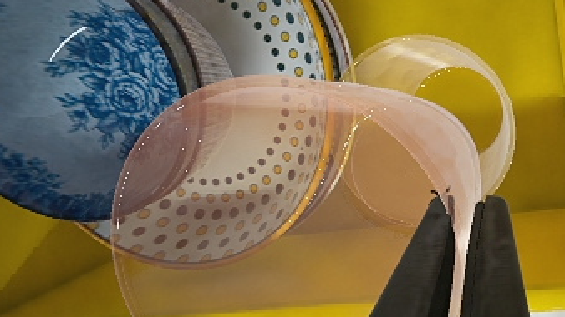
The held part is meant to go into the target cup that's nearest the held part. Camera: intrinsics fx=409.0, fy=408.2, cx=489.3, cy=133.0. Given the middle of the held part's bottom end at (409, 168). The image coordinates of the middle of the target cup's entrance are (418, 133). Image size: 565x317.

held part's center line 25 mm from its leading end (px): (389, 184)
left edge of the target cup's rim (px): (331, 131)
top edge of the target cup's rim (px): (415, 39)
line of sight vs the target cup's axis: 19°
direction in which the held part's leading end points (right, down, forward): [0.12, -0.16, 0.98]
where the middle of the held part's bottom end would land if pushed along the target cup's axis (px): (411, 167)
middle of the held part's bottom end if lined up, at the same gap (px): (416, 134)
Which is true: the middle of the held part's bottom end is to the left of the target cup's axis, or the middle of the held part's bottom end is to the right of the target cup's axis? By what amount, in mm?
3 mm left
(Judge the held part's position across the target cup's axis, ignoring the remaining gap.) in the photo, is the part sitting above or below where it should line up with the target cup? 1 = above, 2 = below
2
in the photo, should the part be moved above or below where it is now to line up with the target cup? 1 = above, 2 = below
1
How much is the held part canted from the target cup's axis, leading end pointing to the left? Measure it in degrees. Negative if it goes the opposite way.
0
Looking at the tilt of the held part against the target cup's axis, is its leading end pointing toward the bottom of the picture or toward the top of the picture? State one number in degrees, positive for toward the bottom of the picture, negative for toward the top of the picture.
-1
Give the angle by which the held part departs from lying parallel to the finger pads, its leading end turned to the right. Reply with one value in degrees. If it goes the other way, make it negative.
6
